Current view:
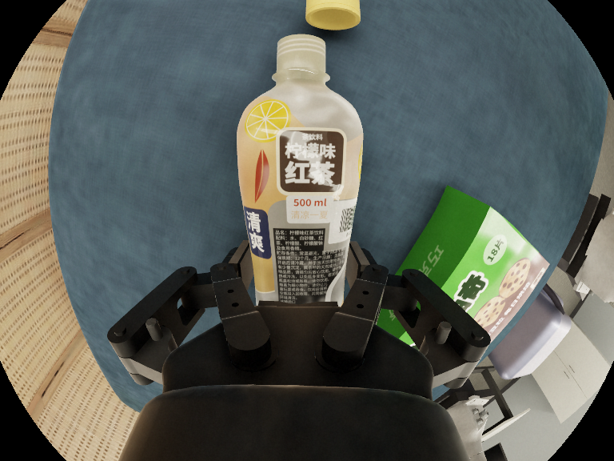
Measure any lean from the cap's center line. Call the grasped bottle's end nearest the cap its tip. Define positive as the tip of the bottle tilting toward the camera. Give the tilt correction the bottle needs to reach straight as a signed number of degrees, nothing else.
3.9
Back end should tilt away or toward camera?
away
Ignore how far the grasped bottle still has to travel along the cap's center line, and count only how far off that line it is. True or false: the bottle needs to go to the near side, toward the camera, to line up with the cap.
False
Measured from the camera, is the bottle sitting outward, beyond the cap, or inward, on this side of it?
Inward
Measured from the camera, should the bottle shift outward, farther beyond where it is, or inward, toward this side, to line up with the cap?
Outward
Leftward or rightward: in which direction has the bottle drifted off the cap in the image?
Leftward
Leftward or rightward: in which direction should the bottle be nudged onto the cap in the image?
Rightward
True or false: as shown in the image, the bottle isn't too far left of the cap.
False
